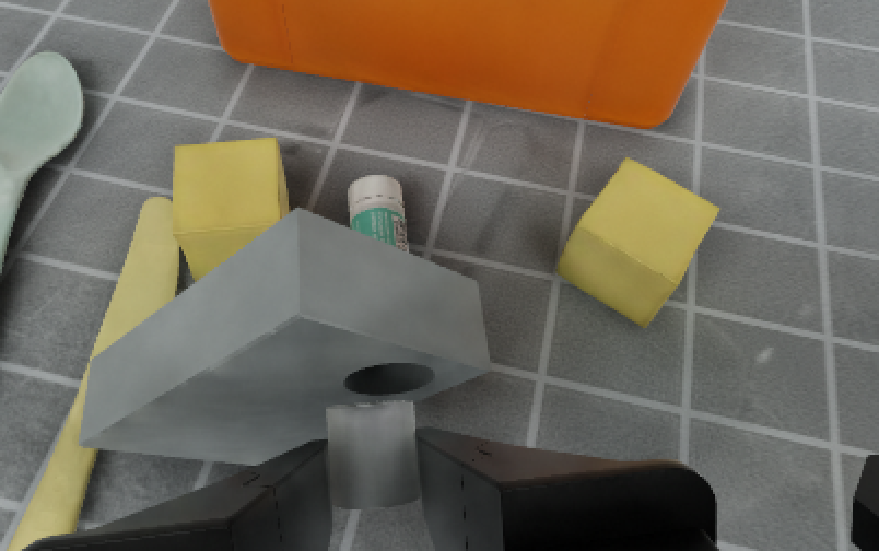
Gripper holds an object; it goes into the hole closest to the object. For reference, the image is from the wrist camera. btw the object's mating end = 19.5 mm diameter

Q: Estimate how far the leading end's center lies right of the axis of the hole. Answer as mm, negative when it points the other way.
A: -4.8
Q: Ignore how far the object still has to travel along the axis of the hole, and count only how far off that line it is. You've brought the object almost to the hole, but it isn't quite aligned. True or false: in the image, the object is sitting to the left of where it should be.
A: True
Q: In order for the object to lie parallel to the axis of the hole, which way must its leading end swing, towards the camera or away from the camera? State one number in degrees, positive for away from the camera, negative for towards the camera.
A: 20
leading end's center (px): (369, 403)
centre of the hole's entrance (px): (389, 379)
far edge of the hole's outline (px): (390, 394)
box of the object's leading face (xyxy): [326, 400, 412, 407]
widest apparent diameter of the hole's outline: 92 px
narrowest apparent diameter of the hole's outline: 31 px
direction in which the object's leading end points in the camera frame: [-0.07, -0.98, 0.19]
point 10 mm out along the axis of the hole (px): (393, 422)
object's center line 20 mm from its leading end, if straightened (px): (376, 496)
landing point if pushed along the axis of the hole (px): (368, 381)
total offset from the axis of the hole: 4.8 mm
